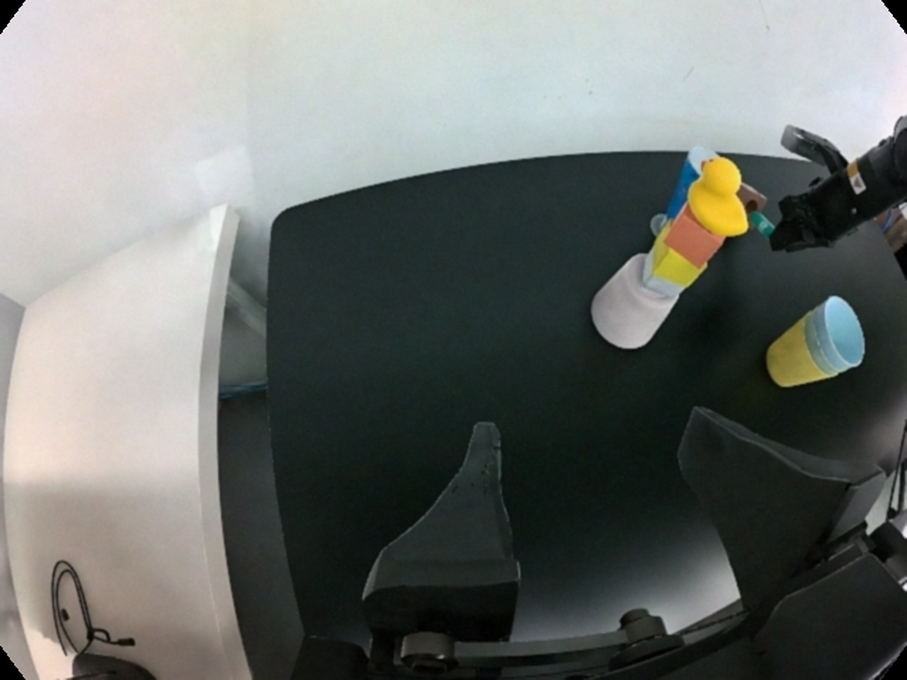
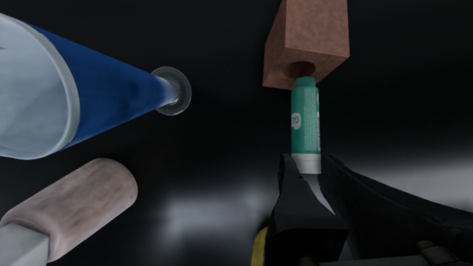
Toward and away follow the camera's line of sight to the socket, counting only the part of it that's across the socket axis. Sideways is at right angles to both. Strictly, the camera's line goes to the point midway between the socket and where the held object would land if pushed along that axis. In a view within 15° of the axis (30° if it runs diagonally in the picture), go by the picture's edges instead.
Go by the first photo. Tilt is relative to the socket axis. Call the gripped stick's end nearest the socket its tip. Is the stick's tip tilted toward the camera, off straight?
Yes.
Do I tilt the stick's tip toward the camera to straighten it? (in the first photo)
No.
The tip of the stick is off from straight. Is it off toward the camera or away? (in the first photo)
toward
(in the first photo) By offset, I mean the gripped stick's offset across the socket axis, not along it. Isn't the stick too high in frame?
No
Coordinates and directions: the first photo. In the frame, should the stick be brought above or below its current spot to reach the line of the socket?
Above
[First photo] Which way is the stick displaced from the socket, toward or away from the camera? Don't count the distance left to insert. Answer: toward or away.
away
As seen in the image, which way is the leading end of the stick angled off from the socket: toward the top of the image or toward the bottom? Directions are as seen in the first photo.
top
